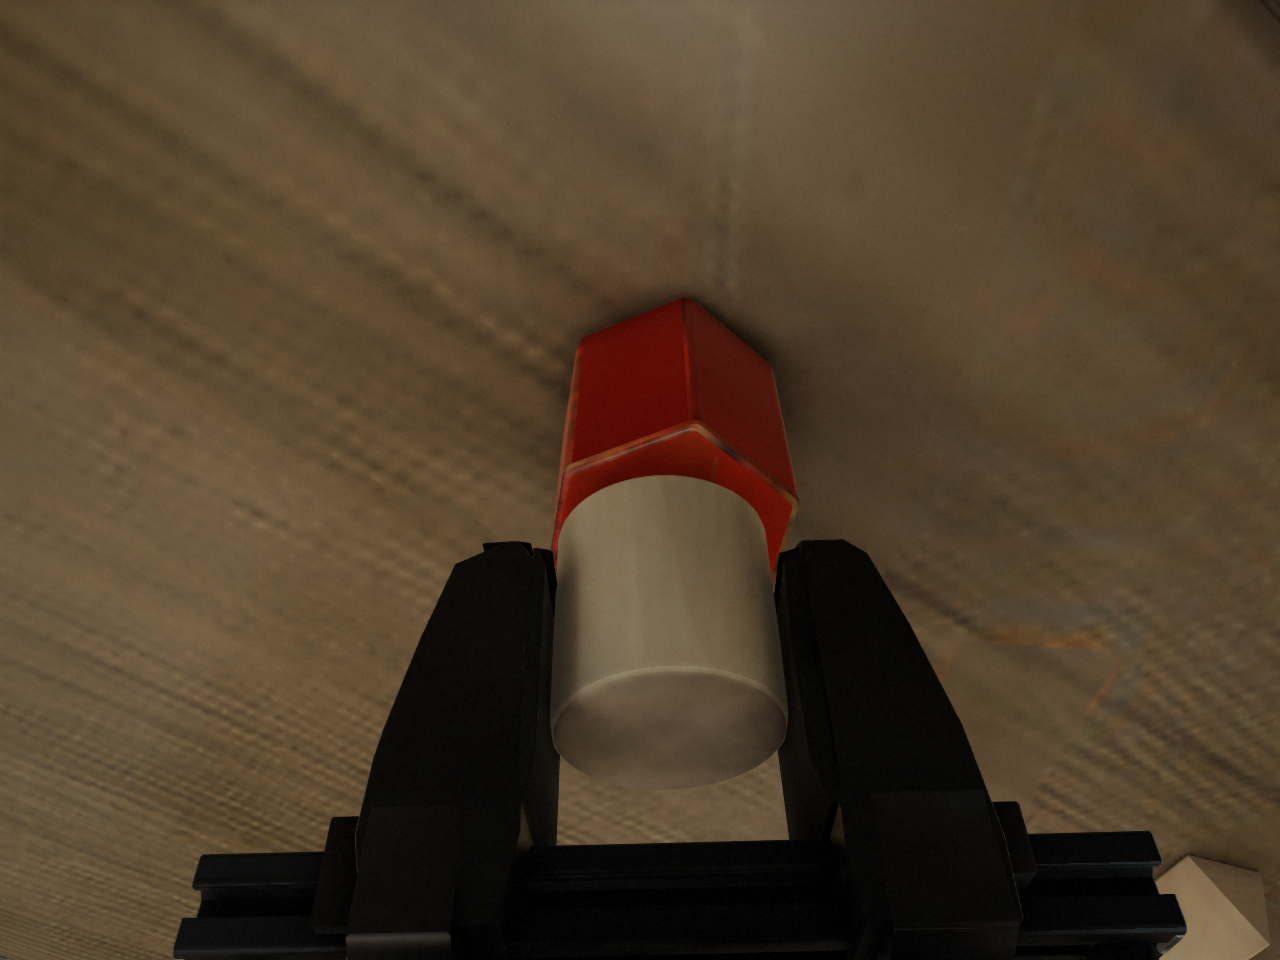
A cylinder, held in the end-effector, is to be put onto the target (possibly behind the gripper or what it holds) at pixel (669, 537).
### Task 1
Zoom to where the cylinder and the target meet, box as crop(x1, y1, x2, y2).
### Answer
crop(200, 160, 980, 940)
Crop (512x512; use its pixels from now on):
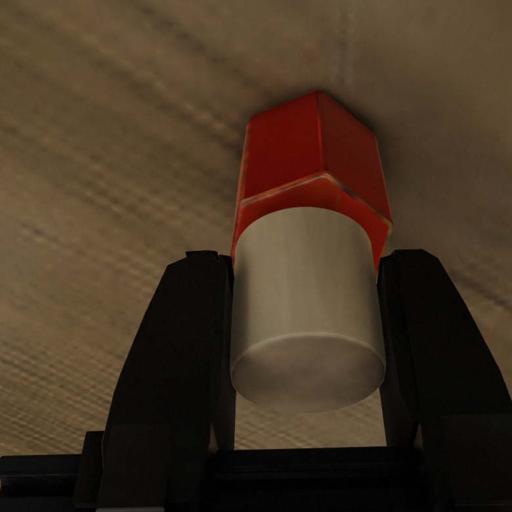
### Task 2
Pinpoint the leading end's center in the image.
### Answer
(303, 252)
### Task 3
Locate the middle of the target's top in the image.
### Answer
(308, 248)
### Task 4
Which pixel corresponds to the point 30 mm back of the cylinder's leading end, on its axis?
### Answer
(308, 378)
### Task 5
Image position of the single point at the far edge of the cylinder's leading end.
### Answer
(304, 292)
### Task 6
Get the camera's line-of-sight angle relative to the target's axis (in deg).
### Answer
40°
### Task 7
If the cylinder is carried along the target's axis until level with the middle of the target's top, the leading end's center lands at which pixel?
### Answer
(302, 218)
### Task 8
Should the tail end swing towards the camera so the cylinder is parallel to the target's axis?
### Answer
yes
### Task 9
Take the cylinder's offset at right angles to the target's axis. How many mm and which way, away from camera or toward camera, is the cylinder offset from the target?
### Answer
9 mm toward the camera.
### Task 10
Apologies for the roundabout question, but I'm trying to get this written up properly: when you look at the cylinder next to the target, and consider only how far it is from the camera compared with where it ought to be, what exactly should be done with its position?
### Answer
Move it farther from the camera
